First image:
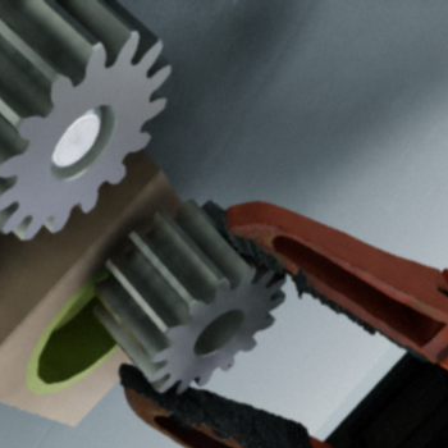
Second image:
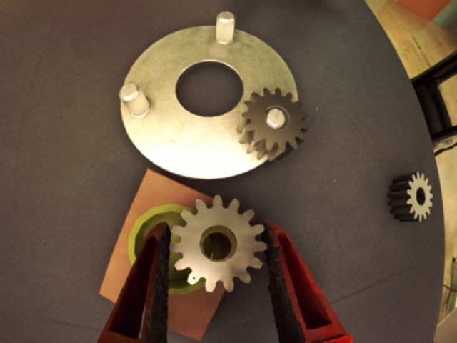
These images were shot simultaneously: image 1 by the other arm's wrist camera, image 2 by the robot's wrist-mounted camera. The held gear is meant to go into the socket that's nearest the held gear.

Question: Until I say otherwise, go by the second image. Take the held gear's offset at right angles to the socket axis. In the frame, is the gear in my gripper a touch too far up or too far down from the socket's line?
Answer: up

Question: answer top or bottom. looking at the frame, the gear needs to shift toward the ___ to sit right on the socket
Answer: bottom

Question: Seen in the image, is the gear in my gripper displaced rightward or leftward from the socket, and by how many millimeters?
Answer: Rightward, 25.2 mm

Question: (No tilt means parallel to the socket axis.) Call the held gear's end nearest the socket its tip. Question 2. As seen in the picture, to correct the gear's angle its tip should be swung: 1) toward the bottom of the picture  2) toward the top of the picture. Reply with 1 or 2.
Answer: 2

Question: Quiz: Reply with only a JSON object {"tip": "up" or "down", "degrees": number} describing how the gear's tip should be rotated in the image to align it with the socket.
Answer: {"tip": "up", "degrees": 11.6}
